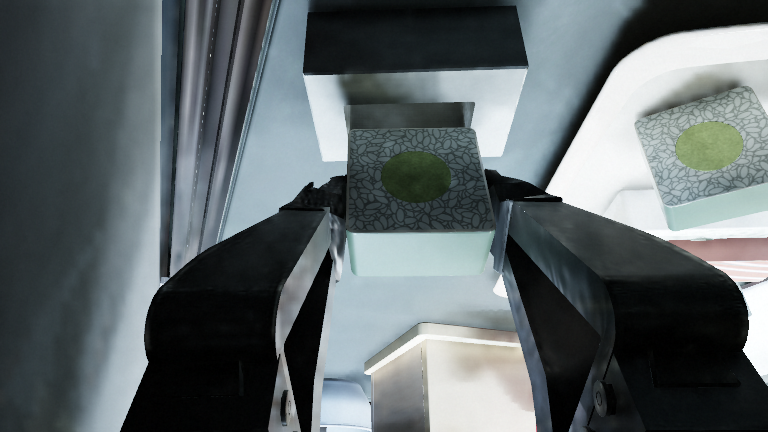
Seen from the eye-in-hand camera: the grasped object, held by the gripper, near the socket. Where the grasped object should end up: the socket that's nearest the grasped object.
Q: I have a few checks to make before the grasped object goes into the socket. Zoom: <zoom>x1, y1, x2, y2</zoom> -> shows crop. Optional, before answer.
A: <zoom>290, 30, 550, 290</zoom>
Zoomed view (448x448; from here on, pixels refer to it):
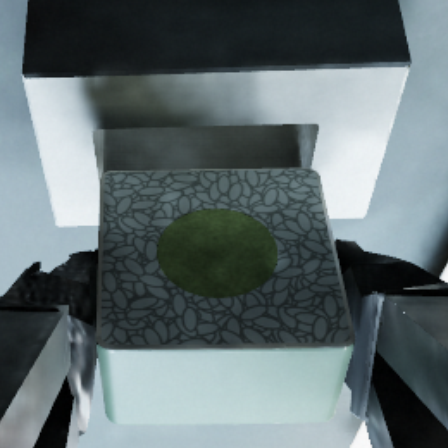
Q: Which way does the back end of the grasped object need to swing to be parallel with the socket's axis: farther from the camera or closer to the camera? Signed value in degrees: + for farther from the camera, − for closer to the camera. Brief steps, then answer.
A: If it were straight, the grasped object would be seen about 54° from end-on
It's seen about 46° from end-on
Its back end leans 54 - 46 = 8° closer to the camera, so its leading end points farther from the camera
=> 8
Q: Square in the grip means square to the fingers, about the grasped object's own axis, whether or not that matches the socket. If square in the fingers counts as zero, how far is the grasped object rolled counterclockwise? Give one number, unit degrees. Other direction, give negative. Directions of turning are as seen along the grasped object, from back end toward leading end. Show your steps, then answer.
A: Across its leading end, its midline runs from (104, 211) to (311, 207)
Square in the fingers, that would run from (104, 210) to (311, 207)
So it's rolled about 0°
=> 0
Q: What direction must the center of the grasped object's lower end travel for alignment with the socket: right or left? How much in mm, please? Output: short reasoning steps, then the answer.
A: Leading end at (207, 209), socket at (204, 168)
Gap along the axis ≈ 7.6 mm
Pushed straight in, it lands at (206, 174)
Its miss has a component of 1.5 px right
Scale that way ≈ 5.58 px/mm
Offset = 1.5 / 5.58 = 0.3 mm
=> left, 0.3 mm
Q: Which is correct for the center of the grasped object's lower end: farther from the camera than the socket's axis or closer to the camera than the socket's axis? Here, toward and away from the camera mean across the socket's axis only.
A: farther
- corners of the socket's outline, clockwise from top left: (91, 129), (320, 122), (304, 203), (102, 209)
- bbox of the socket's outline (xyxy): [91, 122, 320, 209]
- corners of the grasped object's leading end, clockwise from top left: (100, 168), (318, 164), (304, 245), (108, 249)
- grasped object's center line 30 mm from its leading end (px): (215, 349)
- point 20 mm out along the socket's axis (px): (209, 263)
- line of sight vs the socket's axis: 51°
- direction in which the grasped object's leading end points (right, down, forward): [-0.01, -0.80, 0.60]
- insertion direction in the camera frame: [-0.02, -0.87, 0.49]
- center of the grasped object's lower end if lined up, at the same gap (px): (206, 203)
